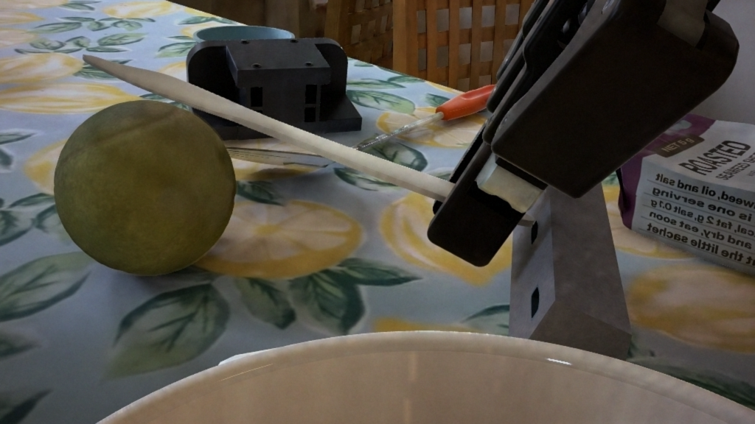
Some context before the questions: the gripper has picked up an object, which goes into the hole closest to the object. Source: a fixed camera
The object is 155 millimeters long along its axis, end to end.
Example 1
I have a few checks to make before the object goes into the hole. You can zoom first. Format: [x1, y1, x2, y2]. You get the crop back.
[490, 180, 590, 280]
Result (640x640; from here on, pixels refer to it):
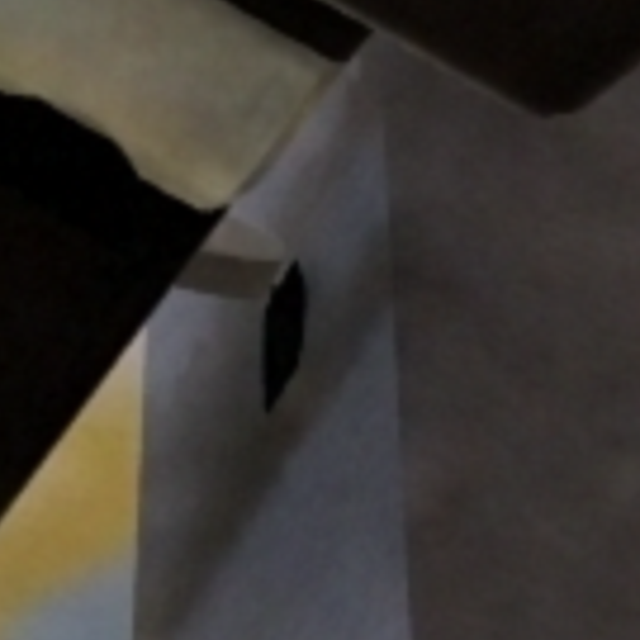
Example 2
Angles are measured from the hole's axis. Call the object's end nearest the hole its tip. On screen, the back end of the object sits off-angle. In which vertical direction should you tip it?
Up
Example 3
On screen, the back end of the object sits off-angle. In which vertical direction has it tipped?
Down
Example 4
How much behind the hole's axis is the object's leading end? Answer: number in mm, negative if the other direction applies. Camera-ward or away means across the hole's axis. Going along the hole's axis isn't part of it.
-0.9
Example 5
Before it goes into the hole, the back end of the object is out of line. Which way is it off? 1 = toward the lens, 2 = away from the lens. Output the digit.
2
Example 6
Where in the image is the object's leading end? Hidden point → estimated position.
(274, 272)
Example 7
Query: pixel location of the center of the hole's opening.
(284, 330)
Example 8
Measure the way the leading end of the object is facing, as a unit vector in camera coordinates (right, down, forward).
[0.94, 0.35, -0.03]
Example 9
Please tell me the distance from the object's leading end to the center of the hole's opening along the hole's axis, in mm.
1.9
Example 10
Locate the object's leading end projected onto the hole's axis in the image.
(250, 314)
